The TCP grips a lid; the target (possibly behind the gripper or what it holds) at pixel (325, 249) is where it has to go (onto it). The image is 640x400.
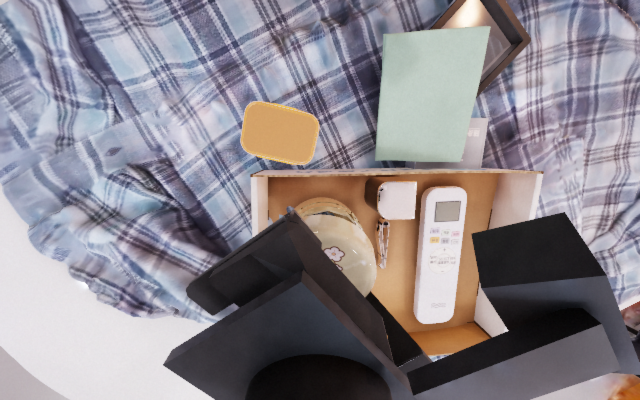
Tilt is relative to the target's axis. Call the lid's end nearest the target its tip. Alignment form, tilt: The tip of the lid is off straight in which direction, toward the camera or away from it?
The tip is off straight by 11.7° toward the camera.
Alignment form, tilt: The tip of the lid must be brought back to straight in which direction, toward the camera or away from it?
The tip must be brought back 11.7° away from the camera.
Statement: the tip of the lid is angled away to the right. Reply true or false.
true
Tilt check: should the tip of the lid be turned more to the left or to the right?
left
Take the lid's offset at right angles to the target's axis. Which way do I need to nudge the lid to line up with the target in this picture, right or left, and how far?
Right, 3.3 mm
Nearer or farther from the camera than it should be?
nearer
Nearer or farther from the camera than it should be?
nearer
